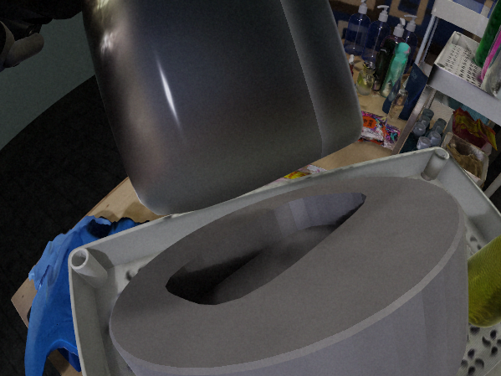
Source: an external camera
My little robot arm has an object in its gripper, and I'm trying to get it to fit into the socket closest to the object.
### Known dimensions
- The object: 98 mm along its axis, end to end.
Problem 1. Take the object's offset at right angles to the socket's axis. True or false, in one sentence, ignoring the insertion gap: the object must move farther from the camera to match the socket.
True, it must move farther from the camera.

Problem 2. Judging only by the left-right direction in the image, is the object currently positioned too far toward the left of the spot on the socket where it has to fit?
No

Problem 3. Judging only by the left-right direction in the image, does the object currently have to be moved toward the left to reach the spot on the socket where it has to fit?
Yes

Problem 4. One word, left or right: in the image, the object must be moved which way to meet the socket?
left
